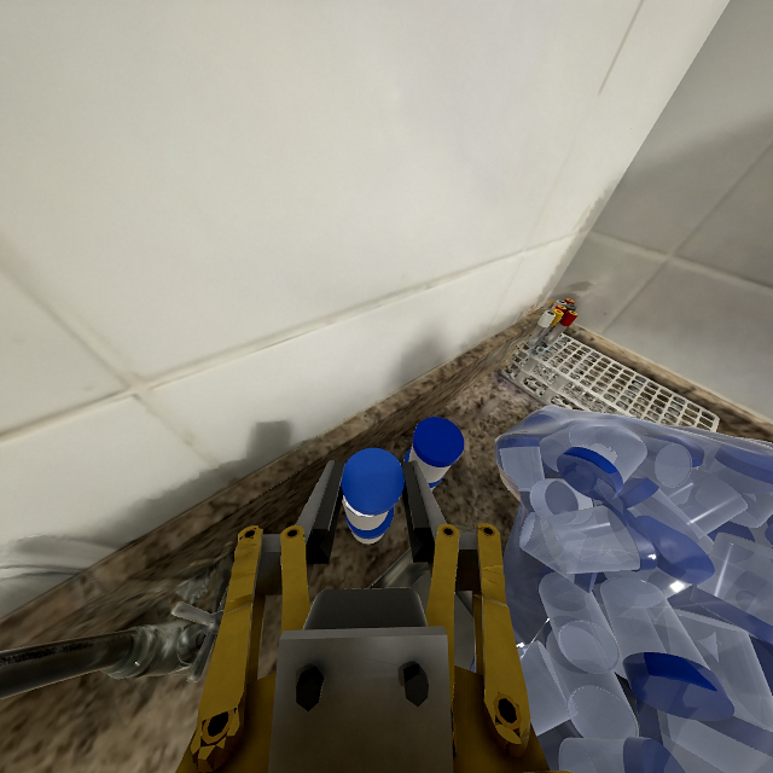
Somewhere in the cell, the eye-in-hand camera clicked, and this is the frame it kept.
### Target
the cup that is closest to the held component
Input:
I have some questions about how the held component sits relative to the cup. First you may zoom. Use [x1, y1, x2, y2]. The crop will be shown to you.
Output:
[310, 450, 440, 580]
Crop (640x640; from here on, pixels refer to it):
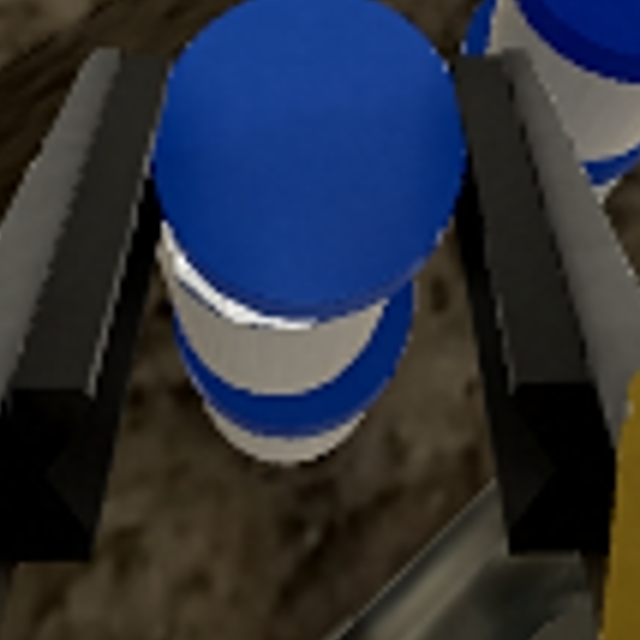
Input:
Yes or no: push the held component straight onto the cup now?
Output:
No. Swing the held component's tail end 3° away from the viewer, pivoting on its leading end. Shift the held component 3 mm to the left. Then slide it straight on.
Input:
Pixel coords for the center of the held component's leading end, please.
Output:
(309, 154)
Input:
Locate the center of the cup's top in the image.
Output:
(285, 179)
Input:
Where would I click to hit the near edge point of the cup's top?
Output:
(274, 318)
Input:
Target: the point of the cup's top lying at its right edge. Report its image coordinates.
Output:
(412, 186)
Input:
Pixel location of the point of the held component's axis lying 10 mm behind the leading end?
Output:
(310, 132)
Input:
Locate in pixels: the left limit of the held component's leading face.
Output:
(157, 146)
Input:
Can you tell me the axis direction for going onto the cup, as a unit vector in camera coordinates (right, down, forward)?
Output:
[-0.07, 0.65, 0.75]
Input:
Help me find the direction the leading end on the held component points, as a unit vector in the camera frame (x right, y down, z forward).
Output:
[-0.05, 0.61, 0.79]
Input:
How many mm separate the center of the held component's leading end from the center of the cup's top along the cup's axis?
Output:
Hard to tell at this size: roughly 0 to 19 mm. A closer look would settle it.
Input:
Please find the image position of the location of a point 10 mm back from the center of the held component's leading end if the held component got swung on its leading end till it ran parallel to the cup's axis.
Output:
(311, 129)
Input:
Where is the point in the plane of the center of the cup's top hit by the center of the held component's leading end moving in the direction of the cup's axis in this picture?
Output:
(307, 177)
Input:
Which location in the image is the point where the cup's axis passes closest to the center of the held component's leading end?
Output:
(286, 157)
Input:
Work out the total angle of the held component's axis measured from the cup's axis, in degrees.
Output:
3
